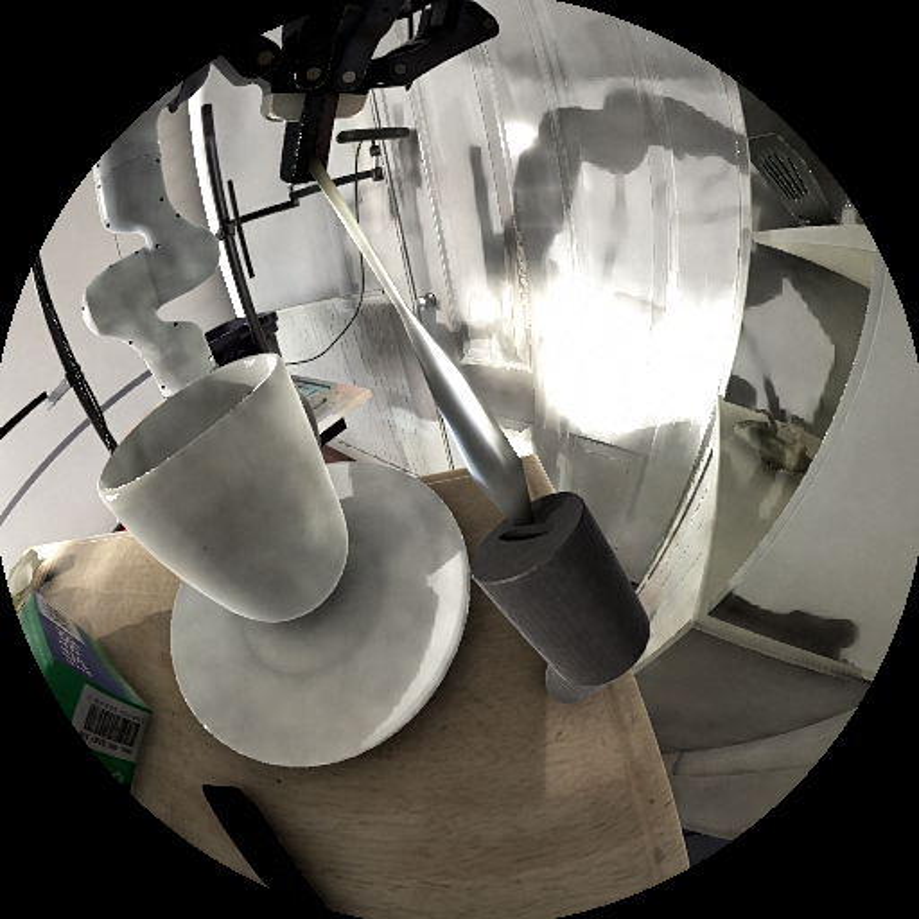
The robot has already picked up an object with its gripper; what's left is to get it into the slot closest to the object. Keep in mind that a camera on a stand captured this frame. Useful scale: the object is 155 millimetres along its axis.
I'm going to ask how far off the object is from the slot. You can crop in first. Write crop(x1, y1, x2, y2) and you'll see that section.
crop(310, 300, 570, 560)
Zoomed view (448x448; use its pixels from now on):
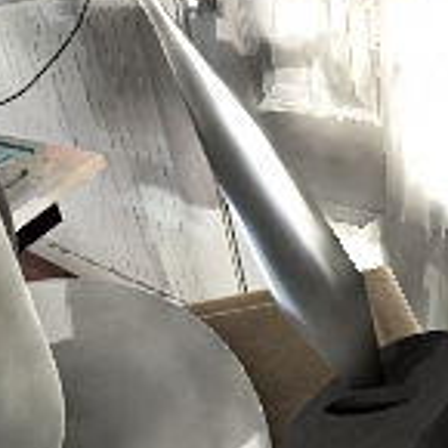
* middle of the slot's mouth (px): (367, 402)
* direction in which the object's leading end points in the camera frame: [0.49, 0.87, 0.06]
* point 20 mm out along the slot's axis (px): (288, 293)
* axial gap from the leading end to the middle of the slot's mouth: 0.14 cm
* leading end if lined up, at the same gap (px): (362, 395)
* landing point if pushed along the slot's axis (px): (373, 394)
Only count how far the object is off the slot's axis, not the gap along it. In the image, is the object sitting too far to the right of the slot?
Yes
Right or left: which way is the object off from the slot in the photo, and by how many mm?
Right, 1.3 mm
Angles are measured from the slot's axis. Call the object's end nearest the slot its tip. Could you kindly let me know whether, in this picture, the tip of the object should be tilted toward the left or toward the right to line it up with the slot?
The tip should be tilted toward the right.
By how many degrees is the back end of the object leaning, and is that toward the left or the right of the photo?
7°, toward the right.
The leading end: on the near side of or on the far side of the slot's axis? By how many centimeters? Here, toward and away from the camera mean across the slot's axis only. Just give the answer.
0.10 cm to the far side
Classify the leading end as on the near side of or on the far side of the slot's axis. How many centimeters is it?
0.10 cm to the far side
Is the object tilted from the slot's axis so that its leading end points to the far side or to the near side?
near side
